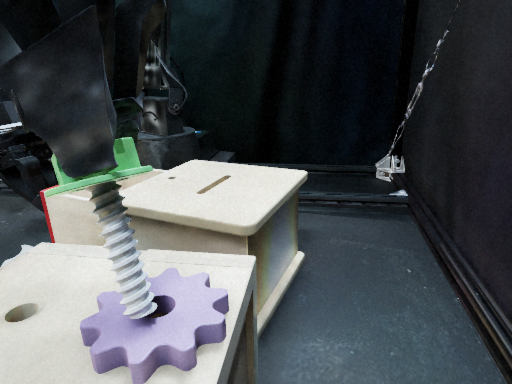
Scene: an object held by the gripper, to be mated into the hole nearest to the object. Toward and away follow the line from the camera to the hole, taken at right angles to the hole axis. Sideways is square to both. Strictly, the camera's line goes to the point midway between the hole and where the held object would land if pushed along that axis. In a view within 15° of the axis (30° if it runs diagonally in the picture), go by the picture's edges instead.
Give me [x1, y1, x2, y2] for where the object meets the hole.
[30, 180, 230, 380]
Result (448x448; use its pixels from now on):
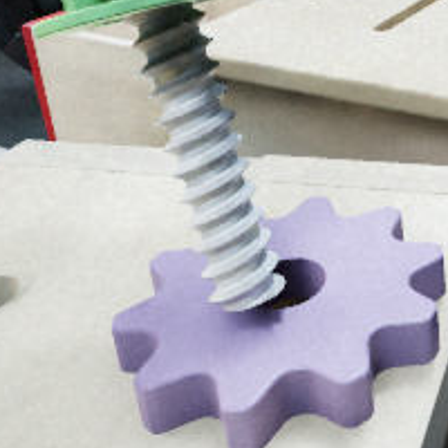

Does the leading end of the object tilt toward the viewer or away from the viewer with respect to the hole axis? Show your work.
If it were straight, the object would be seen about 54° from end-on
It's seen about 72° from end-on
Its rear end leans 72 - 54 = 18° away from the viewer, so its leading end points toward the viewer
So: Toward

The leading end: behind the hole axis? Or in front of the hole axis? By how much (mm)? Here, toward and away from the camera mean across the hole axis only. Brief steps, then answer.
Leading end at (252, 295), hole at (285, 282)
Gap along the axis ≈ 3.7 mm
Pushed straight in, it lands at (255, 314)
Its miss has a component of 24.7 px toward the viewer
Scale that way ≈ 3.81 px/mm
Offset = 24.7 / 3.81 = 6.5 mm
So: 6.5 mm in front
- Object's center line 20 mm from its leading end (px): (216, 175)
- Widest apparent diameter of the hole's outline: 82 px
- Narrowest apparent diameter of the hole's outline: 47 px
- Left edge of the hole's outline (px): (244, 292)
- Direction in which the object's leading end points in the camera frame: [0.25, 0.96, 0.09]
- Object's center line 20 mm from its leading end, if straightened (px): (234, 184)
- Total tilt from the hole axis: 20°
